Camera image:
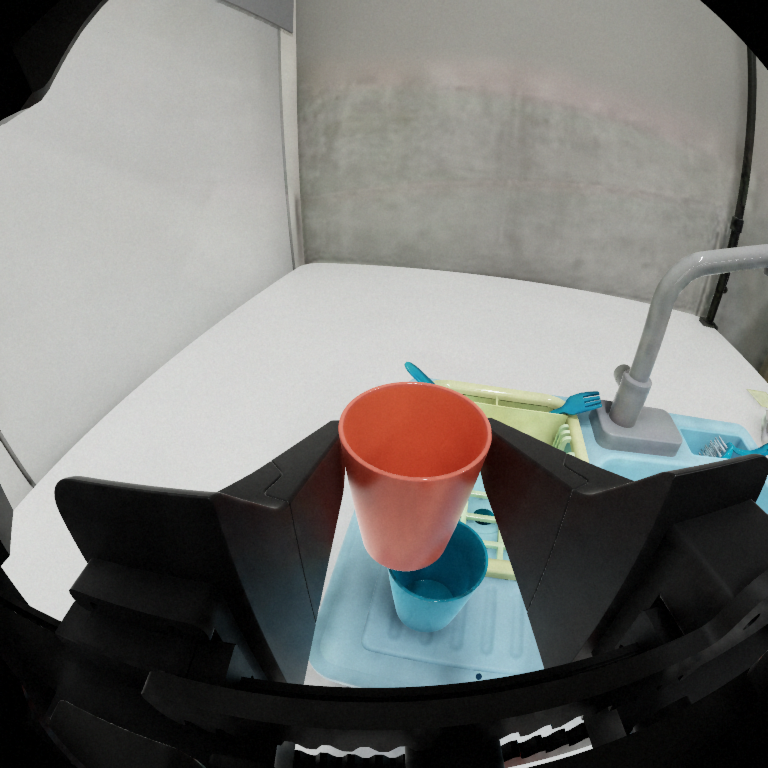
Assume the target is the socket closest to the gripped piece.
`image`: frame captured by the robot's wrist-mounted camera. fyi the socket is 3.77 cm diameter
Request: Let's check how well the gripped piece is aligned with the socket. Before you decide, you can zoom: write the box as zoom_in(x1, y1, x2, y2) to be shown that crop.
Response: zoom_in(270, 370, 530, 630)
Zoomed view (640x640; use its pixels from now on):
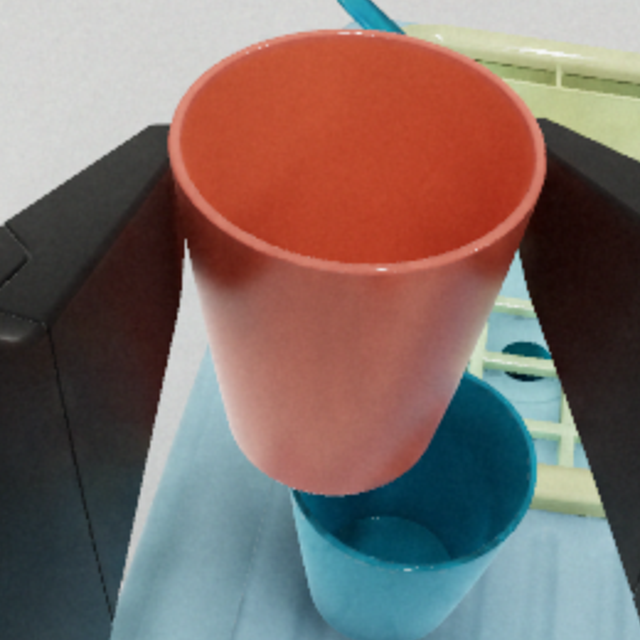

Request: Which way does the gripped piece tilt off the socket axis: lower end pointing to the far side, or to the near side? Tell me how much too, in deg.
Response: near side, 0.8°

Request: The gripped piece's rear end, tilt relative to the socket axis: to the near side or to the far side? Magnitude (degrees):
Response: far side, 0.8°

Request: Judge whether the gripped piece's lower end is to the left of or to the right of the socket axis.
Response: left

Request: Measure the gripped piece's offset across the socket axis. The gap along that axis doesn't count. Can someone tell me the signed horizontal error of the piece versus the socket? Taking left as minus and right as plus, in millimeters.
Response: -13.5 mm
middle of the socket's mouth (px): (413, 458)
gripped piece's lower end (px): (332, 407)
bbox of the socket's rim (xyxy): [295, 364, 530, 563]
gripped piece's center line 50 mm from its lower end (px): (357, 152)
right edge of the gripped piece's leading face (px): (436, 421)
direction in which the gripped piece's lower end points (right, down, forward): [-0.02, 0.84, 0.55]
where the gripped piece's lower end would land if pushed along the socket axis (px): (328, 459)
